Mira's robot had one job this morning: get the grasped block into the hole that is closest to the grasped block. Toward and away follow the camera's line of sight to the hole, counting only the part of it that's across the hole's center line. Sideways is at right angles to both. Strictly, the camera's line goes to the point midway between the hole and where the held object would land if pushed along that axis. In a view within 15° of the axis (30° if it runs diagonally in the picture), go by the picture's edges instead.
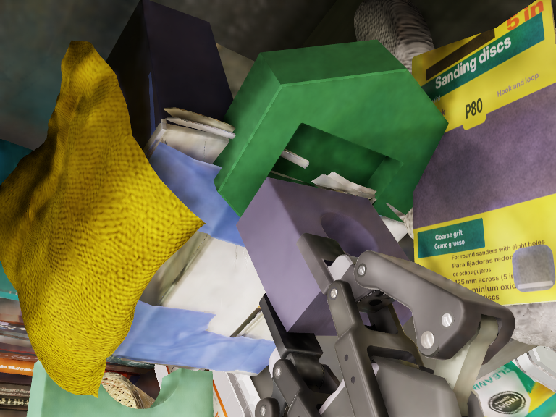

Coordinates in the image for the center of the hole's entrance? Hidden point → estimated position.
[336, 172]

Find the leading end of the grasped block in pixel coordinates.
[304, 211]

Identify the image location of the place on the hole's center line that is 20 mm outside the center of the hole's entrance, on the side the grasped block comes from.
[348, 192]

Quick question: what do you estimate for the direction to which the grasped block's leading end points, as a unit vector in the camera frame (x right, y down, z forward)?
[-0.36, -0.68, 0.64]

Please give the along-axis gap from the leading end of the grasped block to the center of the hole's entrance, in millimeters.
18.0

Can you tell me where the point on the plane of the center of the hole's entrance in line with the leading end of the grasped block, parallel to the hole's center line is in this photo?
[294, 192]

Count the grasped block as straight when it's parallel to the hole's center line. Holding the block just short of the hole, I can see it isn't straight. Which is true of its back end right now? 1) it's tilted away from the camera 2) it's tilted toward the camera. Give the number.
1

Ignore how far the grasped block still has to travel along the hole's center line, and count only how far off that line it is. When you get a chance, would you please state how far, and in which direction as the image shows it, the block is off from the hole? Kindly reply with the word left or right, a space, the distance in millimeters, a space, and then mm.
left 27.5 mm

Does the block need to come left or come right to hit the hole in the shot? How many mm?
Right, 27.5 mm

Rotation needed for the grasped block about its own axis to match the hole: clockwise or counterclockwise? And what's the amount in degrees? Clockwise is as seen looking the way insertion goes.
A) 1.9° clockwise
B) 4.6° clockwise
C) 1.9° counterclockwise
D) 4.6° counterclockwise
A
